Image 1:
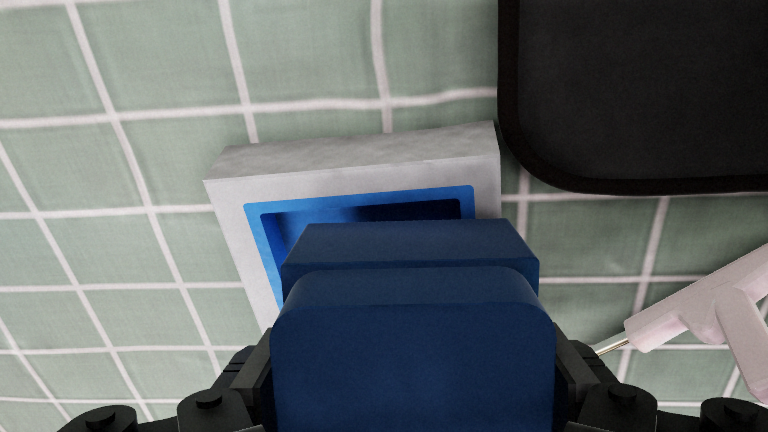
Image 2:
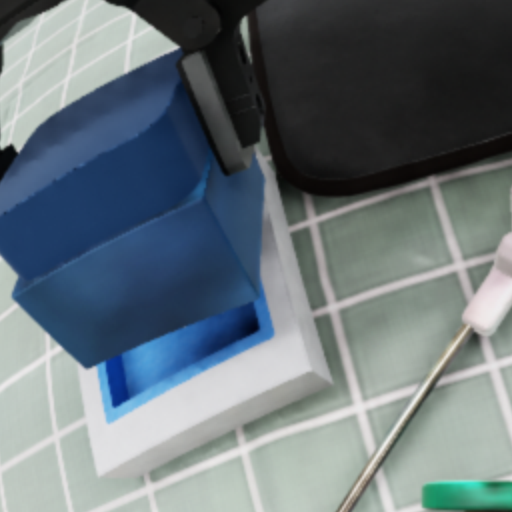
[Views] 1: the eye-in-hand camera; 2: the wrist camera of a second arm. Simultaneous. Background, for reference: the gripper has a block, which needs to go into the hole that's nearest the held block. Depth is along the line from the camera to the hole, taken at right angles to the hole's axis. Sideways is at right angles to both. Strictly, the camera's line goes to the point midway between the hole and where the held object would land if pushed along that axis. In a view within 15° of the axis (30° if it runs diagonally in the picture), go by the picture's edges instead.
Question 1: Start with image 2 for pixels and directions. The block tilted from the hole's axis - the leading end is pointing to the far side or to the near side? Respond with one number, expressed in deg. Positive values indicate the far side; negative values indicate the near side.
-13
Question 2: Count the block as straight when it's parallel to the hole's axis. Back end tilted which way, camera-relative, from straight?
Away from the camera.
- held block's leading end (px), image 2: (175, 263)
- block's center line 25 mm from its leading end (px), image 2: (139, 210)
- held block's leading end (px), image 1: (409, 314)
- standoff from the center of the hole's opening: 14 mm
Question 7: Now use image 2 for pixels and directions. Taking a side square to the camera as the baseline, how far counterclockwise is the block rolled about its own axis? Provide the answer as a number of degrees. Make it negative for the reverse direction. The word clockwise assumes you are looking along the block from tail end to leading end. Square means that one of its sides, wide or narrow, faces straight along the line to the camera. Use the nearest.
-27
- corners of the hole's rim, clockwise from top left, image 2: (93, 262), (228, 182), (260, 330), (113, 409)
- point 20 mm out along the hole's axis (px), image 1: (366, 325)
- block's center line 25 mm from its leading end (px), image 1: (410, 352)
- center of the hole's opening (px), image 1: (372, 282)
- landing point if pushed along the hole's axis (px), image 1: (410, 284)
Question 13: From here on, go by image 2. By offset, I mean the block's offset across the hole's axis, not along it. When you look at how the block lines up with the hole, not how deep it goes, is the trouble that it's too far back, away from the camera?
No
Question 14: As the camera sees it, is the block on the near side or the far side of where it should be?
the near side
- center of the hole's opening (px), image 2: (165, 290)
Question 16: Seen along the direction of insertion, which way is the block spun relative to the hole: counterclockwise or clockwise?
It's spun clockwise.
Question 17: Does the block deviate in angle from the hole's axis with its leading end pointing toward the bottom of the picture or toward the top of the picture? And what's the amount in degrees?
16° down
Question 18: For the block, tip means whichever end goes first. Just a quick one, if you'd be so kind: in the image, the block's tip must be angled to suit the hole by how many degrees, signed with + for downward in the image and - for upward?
-16°
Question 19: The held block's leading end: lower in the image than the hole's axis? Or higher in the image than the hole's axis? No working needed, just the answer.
higher
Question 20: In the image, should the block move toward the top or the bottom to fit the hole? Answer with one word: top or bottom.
bottom
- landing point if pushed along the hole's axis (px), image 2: (196, 278)
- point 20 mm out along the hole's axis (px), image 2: (133, 271)
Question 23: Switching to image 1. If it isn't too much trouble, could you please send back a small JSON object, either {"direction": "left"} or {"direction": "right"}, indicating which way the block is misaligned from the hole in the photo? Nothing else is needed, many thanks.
{"direction": "right"}
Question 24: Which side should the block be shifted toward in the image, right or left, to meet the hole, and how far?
Left, 13 mm
